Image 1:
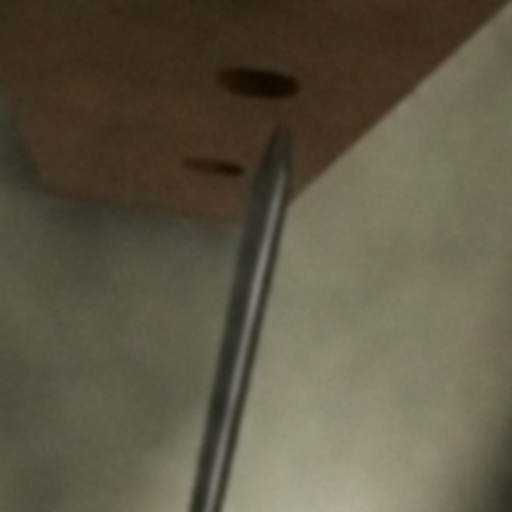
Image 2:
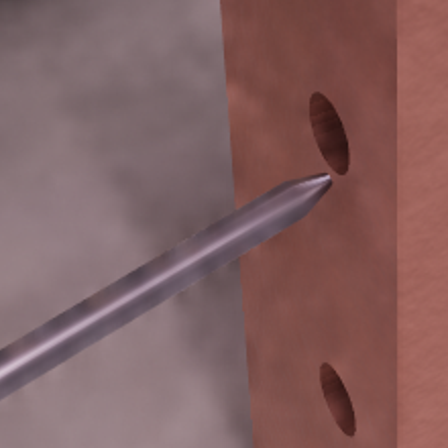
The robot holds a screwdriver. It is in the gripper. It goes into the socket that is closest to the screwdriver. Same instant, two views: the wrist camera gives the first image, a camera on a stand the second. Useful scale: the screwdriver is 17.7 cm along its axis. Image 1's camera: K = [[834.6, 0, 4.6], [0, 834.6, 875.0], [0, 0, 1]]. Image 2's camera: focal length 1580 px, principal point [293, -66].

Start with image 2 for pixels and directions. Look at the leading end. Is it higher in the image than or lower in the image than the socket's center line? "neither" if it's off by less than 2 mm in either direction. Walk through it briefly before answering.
Leading end at [328, 178], socket at [329, 133]
Gap along the axis ≈ 2.3 mm
Pushed straight in, it lands at [347, 171]
Its miss has a component of 41.9 px down in the image
Scale that way ≈ 9.24 px/mm
Offset = 41.9 / 9.24 = 4.5 mm
Answer: Lower
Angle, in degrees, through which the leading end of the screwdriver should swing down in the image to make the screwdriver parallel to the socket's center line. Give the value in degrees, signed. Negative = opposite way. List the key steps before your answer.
Leading end at [328, 178]
30 mm back along its center line: [86, 326]
If it were straight, that would be at [68, 276]
The difference has a component of 54.2 px down in the image
At about 9.97 px/mm, that's 54.2 / 9.97 = 5.4 mm
Its back end leans asin(5.4 / 30) = 10° that way, so its leading end points up in the image
Answer: 10
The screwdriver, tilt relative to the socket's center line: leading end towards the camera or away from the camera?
Towards
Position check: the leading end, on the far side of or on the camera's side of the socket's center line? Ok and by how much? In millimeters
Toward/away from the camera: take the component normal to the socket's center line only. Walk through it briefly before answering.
Image 2: leading end at [328, 178], socket at [329, 133]
Image 1: leading end at [283, 124], socket at [255, 83]
Let g be the gap along the axis, d the offset away from image 2's camera, and s the offset downward in image 2
s ≈ 4.5 mm
In image 2 it looks 1.7 mm out along the axis: 0.94 g + 0.35 d = 1.7
In image 1 it looks 3.9 mm across the axis (right is positive): -0.78 d + 0.63 s = 3.9
Solving: g = 2.3 mm, d = -1.4 mm
Answer: Camera's side, 1.4 mm
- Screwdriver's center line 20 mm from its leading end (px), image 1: [238, 342]
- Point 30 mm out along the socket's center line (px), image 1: [183, 412]
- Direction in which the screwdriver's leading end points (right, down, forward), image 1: [0.05, -0.73, -0.68]
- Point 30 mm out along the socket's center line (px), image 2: [72, 227]
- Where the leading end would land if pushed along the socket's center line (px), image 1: [290, 96]
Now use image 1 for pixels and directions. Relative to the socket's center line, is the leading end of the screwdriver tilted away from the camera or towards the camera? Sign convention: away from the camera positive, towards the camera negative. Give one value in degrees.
-11
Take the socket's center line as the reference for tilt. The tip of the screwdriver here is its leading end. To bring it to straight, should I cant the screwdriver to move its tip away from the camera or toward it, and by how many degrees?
Tip away from the camera, 11°
